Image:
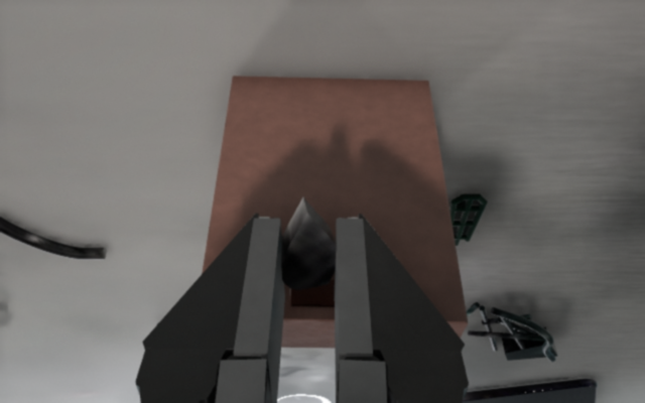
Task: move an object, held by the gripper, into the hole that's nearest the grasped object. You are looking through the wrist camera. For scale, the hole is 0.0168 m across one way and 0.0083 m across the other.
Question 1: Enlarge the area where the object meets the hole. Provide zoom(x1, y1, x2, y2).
zoom(210, 160, 400, 350)
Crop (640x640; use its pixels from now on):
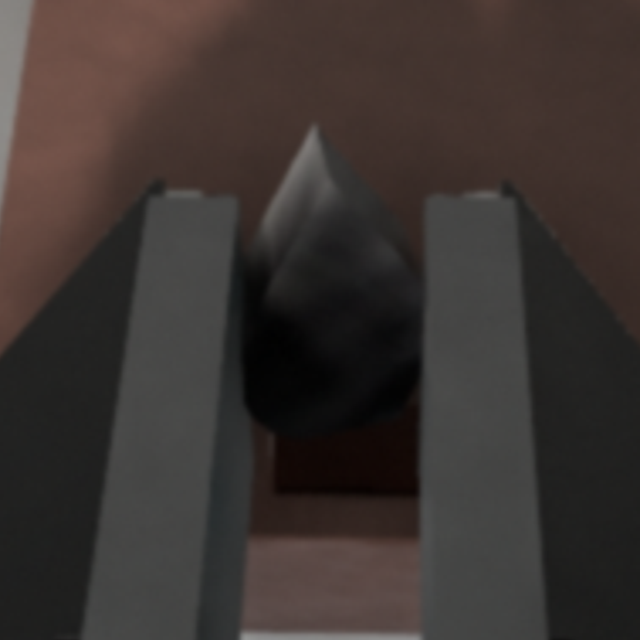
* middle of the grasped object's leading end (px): (328,407)
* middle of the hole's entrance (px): (373,448)
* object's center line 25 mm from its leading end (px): (333,151)
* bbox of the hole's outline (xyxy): [266, 401, 479, 497]
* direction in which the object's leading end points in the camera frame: [-0.03, 0.76, 0.65]
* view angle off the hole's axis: 28°
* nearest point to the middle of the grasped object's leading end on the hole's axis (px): (377,372)
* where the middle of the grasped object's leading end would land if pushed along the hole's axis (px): (328,482)
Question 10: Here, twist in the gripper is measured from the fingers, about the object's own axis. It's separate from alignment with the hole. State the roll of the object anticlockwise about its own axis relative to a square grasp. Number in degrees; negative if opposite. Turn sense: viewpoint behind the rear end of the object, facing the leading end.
11
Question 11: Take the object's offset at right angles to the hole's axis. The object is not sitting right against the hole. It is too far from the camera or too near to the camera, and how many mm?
Too near to the camera, by 3.1 mm.
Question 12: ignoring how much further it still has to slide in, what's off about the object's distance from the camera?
it's too close
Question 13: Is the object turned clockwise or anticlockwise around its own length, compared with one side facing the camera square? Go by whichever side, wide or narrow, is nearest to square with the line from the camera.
anticlockwise
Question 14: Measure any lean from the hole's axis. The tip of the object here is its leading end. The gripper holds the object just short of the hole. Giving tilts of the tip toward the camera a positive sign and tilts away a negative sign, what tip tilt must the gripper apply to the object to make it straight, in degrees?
-12°
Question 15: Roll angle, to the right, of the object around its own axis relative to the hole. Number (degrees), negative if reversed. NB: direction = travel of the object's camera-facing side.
11
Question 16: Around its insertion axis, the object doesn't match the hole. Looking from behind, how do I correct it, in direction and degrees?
Clockwise by 11°
